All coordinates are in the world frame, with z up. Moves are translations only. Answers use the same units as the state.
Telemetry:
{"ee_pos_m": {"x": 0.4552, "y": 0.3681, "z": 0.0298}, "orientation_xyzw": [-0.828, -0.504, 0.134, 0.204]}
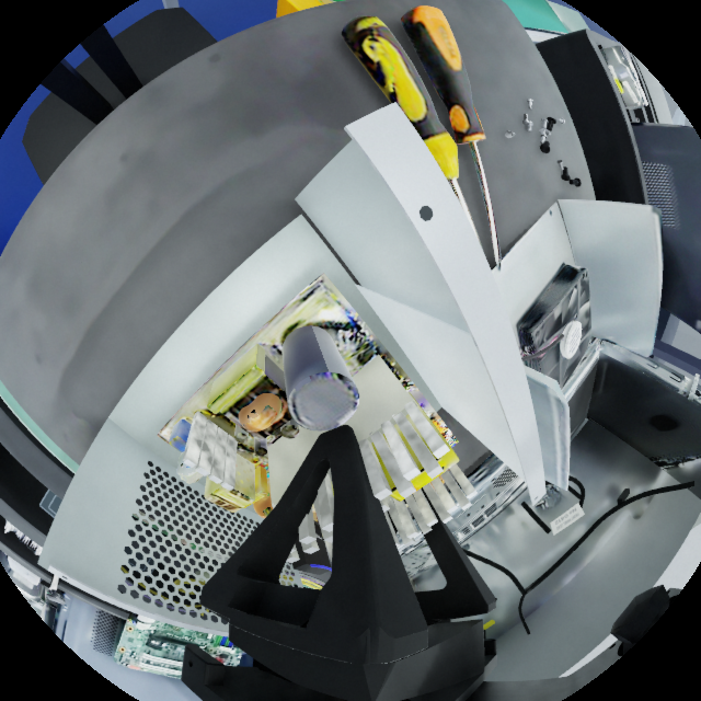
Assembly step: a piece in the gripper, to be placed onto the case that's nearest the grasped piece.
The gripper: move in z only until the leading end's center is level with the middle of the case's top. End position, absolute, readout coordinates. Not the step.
{"x": 0.4552, "y": 0.3681, "z": 0.0199}
